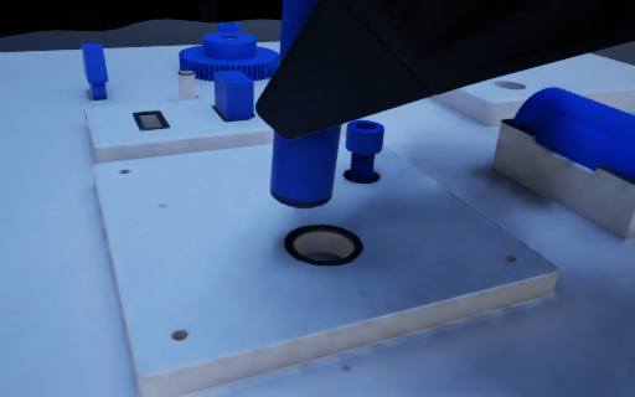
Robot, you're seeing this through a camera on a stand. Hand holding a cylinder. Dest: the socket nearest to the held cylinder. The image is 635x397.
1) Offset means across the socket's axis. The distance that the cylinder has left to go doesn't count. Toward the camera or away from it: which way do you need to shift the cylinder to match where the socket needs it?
Away
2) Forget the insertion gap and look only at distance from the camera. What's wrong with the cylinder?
Too close to the camera.
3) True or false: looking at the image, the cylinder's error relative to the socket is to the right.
False
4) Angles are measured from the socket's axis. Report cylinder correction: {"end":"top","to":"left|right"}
{"end":"top","to":"left"}
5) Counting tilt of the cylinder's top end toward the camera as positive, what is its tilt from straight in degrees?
4°
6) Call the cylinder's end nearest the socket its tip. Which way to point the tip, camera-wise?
Toward the camera.
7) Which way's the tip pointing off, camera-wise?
Away from the camera.
